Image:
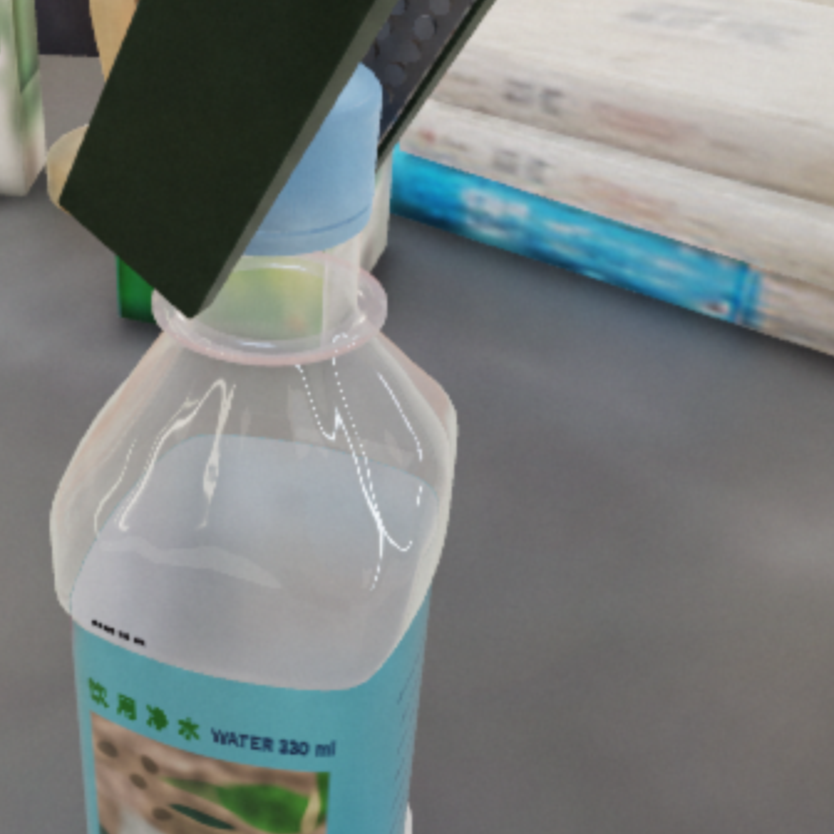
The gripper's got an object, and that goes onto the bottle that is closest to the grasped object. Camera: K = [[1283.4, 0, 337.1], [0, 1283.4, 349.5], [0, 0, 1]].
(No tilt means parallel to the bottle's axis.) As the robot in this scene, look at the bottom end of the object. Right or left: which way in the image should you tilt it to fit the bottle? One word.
right
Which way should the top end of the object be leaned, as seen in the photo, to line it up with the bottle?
Left
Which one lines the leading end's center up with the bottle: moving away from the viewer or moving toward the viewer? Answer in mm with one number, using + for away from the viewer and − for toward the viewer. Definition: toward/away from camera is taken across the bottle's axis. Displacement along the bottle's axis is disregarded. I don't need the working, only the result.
-1.2
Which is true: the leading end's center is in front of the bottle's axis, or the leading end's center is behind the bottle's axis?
behind
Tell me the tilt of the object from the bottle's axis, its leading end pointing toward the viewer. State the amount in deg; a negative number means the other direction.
-1
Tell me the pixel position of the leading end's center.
[258, 203]
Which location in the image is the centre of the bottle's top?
[270, 295]
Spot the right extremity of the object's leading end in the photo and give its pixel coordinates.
[371, 210]
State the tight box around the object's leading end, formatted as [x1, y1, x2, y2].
[143, 155, 370, 258]
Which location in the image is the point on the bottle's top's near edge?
[269, 357]
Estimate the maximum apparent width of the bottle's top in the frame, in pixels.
236
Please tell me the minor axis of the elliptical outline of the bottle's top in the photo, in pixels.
114
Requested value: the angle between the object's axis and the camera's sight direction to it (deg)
64
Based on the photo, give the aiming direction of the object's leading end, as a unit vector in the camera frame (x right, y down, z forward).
[-0.09, 0.84, 0.54]
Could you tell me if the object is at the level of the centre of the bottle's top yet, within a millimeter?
no
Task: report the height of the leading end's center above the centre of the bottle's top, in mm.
13.9
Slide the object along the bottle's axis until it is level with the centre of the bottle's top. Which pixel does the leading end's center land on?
[256, 291]
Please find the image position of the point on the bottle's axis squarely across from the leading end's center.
[272, 207]
